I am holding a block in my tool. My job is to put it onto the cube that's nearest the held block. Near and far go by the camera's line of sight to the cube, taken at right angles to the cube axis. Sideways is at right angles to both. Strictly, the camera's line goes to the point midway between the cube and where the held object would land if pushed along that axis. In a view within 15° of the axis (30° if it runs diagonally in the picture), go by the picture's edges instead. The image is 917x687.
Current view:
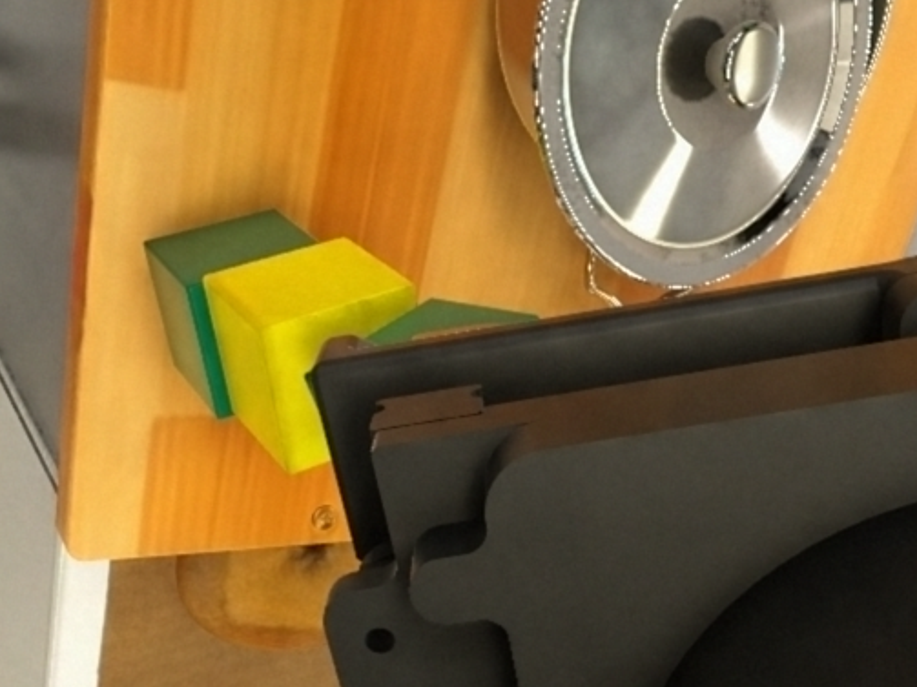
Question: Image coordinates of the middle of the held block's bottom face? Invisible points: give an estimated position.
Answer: [396, 406]
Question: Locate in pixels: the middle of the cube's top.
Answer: [352, 381]
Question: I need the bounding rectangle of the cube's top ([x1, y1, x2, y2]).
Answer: [258, 282, 433, 477]
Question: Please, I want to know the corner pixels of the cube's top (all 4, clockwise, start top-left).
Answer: [258, 329], [416, 282], [433, 426], [289, 477]
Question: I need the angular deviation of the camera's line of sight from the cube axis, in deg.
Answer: 34.3 degrees
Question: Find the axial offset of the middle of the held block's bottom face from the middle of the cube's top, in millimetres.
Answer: 8.8 mm
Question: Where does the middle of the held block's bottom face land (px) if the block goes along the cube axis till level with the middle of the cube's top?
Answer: [374, 386]
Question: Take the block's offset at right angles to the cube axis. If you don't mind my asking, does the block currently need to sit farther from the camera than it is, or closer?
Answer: closer
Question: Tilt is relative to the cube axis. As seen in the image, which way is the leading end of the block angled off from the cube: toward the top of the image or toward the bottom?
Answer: bottom
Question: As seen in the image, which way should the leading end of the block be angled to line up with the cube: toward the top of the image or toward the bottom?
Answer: top
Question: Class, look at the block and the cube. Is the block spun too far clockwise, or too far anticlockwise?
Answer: anticlockwise
